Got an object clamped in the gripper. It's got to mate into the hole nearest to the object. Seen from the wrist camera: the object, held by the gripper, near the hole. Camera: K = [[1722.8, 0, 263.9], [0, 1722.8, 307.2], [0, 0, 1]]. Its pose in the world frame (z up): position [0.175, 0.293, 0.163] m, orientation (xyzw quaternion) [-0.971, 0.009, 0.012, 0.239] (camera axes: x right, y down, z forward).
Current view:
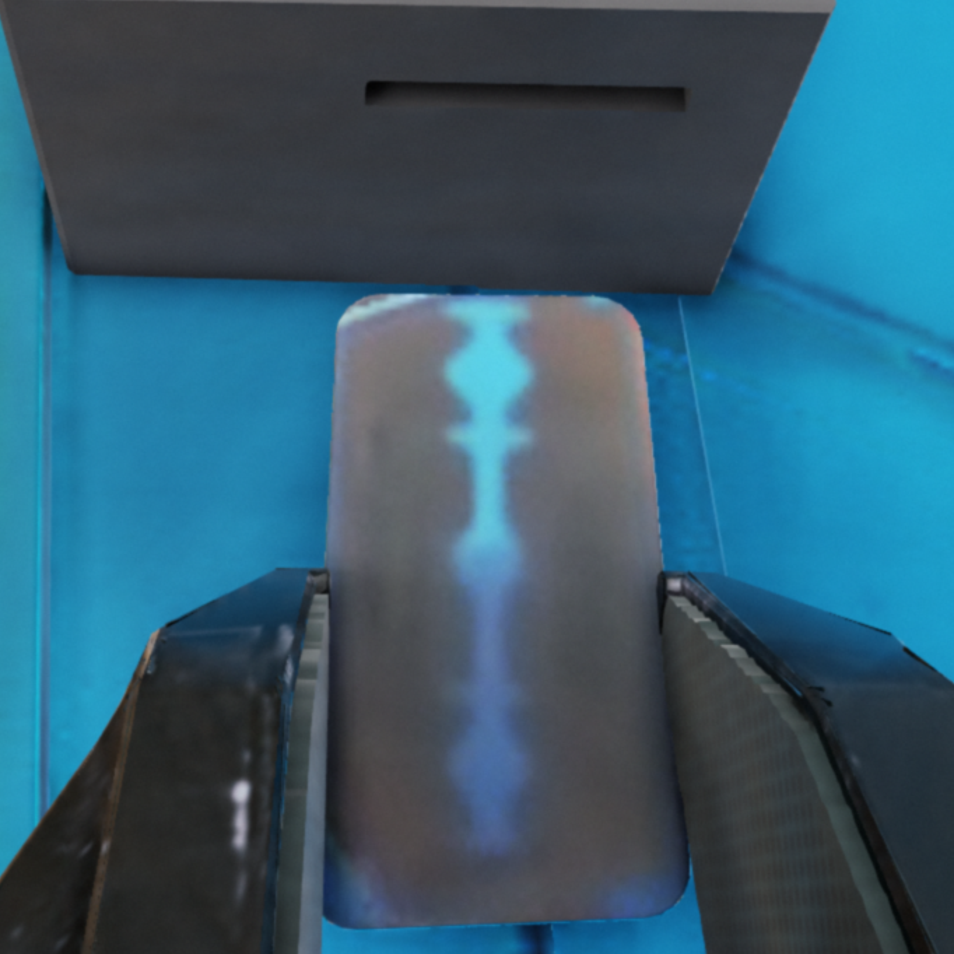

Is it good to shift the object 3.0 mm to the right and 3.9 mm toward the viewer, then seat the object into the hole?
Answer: No. That move goes the wrong way. Swing the object's rear end 6 degrees toward the viewer, pivoting on its leading end. Move the object 3.0 mm to the right and 3.9 mm away from the viewer. Then slide it straight in.
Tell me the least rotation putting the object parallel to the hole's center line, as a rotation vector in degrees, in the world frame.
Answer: [-6, 0, 0]
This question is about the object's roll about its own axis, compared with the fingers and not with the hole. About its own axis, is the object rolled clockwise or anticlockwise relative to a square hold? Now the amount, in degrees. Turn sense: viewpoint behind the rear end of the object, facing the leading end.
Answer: 0 degrees
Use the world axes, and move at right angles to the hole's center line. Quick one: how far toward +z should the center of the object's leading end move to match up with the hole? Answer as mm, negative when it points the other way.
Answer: -3.5
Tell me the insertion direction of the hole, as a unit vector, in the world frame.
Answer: [0.06, 1.00, 0.00]
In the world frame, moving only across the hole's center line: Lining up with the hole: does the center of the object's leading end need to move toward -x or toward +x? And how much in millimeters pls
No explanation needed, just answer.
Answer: +x, 3.4 mm
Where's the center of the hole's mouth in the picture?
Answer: x=526, y=96
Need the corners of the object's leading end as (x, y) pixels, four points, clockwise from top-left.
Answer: x=346, y=288, x=634, y=295, x=631, y=301, x=346, y=294
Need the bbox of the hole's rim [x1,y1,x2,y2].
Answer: [364, 80, 694, 112]
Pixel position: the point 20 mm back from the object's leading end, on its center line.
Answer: x=490, y=584
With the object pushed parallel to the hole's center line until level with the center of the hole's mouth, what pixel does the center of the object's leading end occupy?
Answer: x=485, y=68
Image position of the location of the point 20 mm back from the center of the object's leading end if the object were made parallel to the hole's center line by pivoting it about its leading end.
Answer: x=493, y=575
